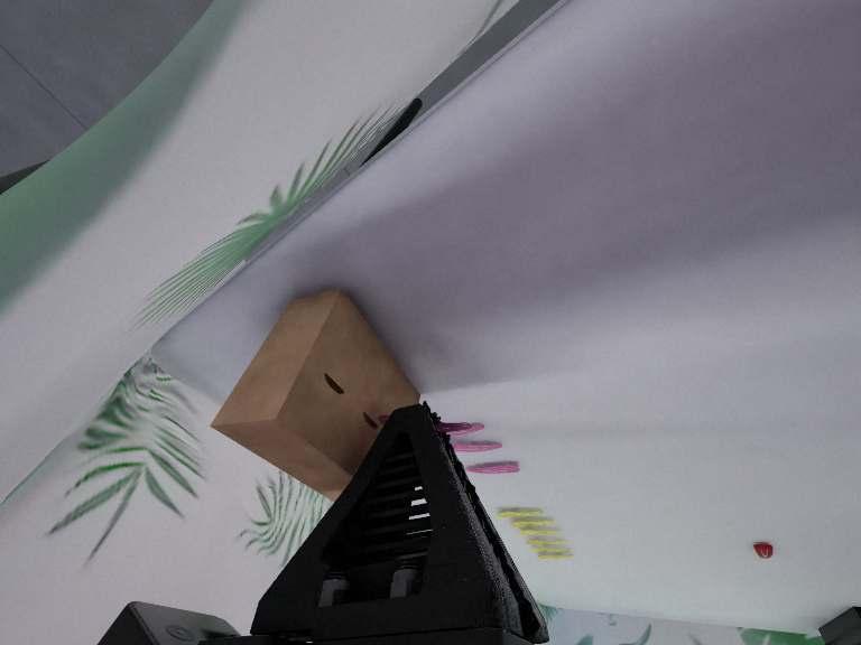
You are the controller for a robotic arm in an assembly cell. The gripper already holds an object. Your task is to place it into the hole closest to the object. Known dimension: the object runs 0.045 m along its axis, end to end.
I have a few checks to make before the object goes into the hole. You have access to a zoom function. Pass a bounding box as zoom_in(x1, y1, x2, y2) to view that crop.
zoom_in(320, 340, 500, 520)
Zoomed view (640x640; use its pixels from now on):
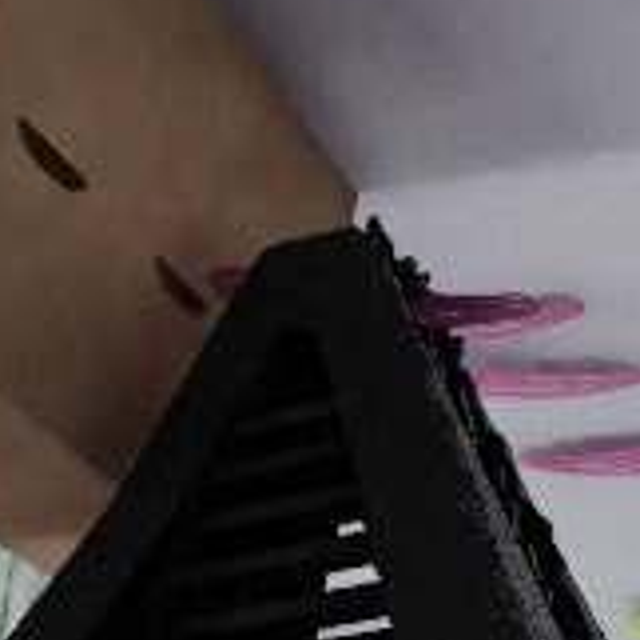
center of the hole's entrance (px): (180, 291)
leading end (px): (214, 291)
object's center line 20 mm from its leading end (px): (346, 301)
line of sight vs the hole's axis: 57 degrees
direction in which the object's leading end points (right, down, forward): [-0.88, 0.08, 0.47]
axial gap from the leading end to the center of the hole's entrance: 4 mm
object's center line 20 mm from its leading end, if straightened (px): (352, 279)
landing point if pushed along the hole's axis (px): (188, 293)
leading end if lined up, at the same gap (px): (206, 288)
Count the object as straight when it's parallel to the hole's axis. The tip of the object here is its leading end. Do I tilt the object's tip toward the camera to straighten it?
Yes.
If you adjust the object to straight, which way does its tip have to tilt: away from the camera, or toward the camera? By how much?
Toward the camera, 5 degrees
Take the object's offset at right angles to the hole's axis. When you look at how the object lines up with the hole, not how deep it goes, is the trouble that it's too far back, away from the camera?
Yes
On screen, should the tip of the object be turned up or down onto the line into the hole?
down
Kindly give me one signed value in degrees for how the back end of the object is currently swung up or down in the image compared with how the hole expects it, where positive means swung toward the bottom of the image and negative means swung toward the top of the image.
+7°
